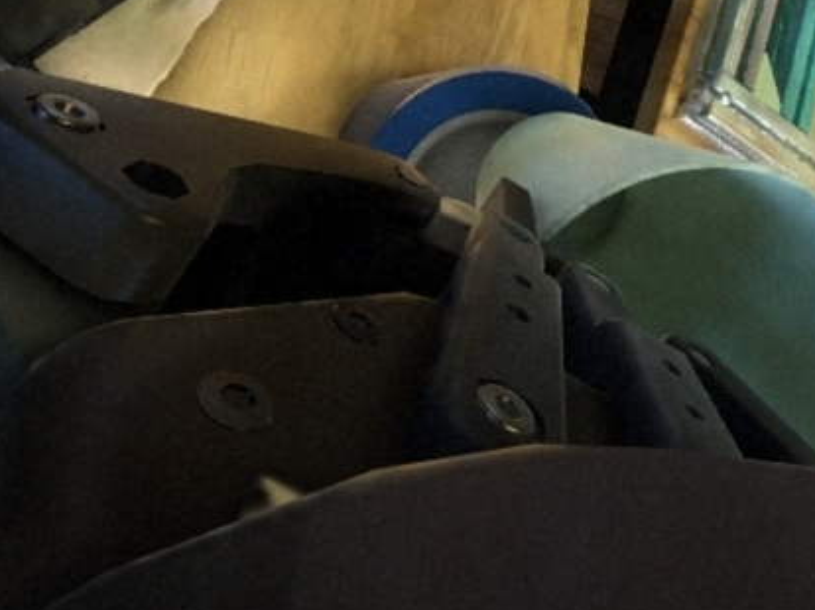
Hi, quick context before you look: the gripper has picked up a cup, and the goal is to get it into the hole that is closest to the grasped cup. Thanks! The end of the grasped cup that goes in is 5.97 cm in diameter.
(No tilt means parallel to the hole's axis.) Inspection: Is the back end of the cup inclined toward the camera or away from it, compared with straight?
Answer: The back end is inclined 3° away from the camera.

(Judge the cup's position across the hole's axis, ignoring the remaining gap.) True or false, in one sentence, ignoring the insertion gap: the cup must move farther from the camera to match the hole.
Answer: True, it must move farther from the camera.

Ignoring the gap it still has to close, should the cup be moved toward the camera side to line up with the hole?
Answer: No

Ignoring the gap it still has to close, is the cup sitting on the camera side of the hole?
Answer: Yes

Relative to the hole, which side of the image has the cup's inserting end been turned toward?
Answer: Left

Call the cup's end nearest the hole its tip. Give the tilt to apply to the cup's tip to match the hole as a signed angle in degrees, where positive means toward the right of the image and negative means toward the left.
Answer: +8°

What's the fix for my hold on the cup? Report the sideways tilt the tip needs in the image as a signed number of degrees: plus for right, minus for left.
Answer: 8°

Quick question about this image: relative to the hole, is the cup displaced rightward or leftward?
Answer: It's displaced rightward.
